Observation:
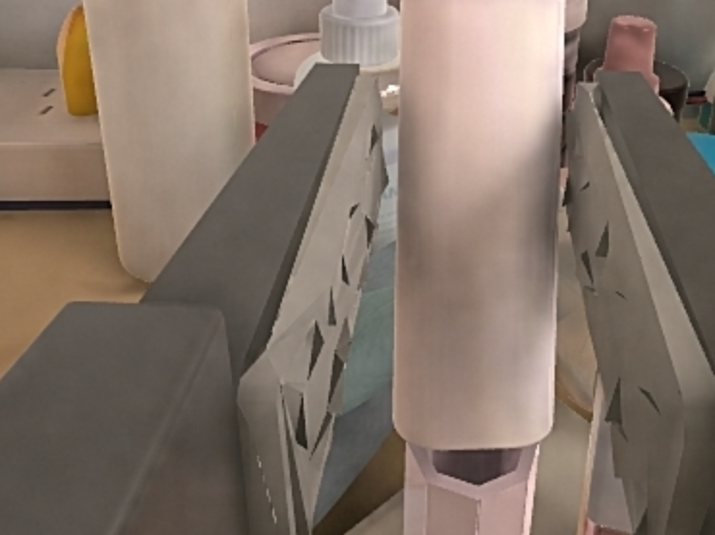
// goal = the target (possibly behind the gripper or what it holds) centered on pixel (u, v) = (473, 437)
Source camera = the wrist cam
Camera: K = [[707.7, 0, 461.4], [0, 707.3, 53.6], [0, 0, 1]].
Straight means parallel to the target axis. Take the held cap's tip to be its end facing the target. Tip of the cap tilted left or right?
Right
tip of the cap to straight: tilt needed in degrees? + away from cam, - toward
+17°
